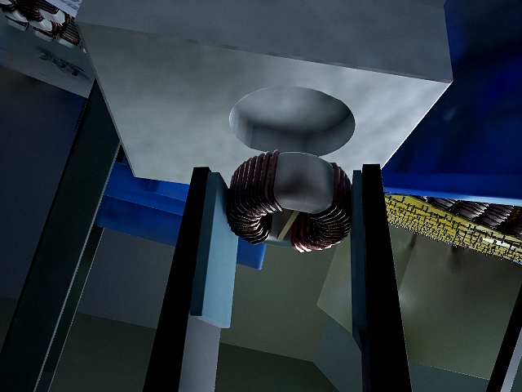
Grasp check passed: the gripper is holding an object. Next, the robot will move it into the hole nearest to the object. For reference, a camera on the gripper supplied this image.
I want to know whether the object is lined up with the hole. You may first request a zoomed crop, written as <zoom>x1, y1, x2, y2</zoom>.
<zoom>180, 60, 400, 280</zoom>
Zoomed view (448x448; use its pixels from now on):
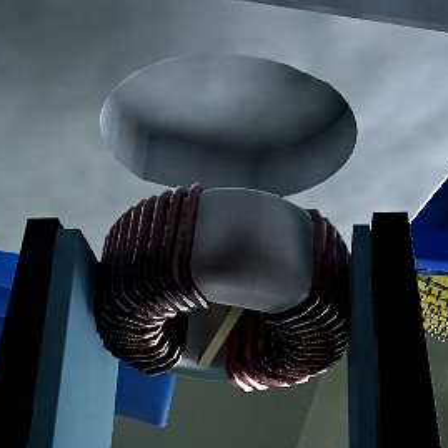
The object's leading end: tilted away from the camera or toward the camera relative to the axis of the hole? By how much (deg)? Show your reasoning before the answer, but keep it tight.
If it were straight, the object would be seen about 63° from end-on
It's seen about 56° from end-on
Its back end leans 63 - 56 = 7° toward the camera, so its leading end points away from the camera
Answer: away, 7°
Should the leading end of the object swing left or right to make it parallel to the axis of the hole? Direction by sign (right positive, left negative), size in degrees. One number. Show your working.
Leading end at [226, 247]
10 mm back along its center line: [222, 304]
If it were straight, that would be at [221, 307]
The difference has a component of 0.5 px right
At about 6.87 px/mm, that's 0.5 / 6.87 = 0.1 mm
Its back end leans asin(0.1 / 10) = 1° that way, so its leading end points left
Answer: +1
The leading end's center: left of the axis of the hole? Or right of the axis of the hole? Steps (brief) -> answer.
Leading end at [226, 247], hole at [226, 137]
Gap along the axis ≈ 20.2 mm
Pushed straight in, it lands at [234, 136]
Its miss has a component of 7.5 px right
Scale that way ≈ 6.18 px/mm
Offset = 7.5 / 6.18 = 1.2 mm
Answer: right
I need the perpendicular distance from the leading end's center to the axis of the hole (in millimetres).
1.3 mm
